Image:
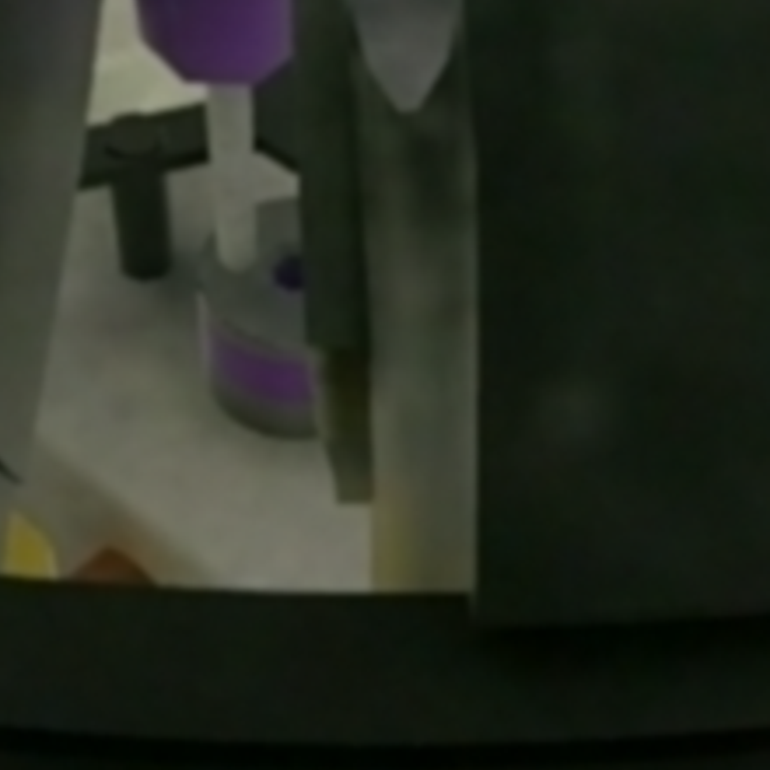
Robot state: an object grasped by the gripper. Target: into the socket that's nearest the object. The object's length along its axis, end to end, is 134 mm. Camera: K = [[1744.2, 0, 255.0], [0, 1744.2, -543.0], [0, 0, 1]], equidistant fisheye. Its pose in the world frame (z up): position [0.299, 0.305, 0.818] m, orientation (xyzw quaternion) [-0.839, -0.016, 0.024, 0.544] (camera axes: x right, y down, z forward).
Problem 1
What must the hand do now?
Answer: Tilt the object's back end 18° further from the camera, pivoting on its leading end. Move the object 8.2 mm to the right and 0.8 mm further from the camera. Then guide it straight in.

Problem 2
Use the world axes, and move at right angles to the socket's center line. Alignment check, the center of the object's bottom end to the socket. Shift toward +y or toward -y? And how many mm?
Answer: 1.4 mm +y

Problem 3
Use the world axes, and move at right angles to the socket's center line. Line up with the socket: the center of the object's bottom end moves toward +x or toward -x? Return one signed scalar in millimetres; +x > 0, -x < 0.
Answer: +8.1

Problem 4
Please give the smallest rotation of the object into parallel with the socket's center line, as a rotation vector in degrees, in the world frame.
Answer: [-18, -1, 0]

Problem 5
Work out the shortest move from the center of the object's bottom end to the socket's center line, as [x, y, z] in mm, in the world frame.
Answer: [8.1, 1.4, 0.0]

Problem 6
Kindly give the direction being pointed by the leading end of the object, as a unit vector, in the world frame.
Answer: [-0.02, 0.30, -0.95]

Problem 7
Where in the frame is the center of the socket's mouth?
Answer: (297, 267)

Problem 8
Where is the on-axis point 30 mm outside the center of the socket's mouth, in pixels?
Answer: (296, 122)

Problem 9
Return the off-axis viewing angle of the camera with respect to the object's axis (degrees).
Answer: 22

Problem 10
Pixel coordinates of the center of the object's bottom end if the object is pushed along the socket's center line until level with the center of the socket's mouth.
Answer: (238, 273)

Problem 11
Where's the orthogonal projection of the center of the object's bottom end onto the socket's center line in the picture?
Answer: (297, 257)

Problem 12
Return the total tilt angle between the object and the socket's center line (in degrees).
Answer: 18
